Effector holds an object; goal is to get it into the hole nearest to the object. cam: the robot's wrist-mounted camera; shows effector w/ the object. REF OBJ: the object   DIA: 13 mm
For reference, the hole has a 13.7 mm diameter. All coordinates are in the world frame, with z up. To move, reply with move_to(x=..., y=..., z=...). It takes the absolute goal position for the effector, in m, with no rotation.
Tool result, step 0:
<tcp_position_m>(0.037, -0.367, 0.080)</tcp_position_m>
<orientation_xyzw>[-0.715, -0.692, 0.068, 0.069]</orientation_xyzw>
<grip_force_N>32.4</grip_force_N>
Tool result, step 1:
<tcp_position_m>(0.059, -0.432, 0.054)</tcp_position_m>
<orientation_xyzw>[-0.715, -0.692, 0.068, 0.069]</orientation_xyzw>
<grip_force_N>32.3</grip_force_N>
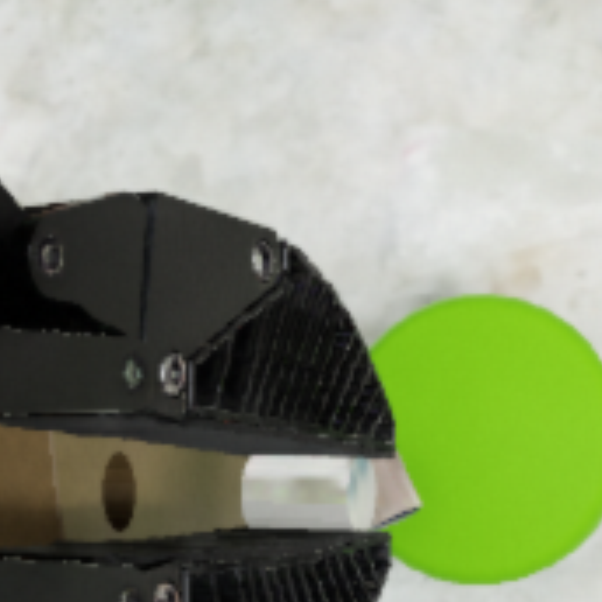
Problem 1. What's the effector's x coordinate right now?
0.059 m

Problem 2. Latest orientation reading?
[-0.715, -0.692, 0.068, 0.069]
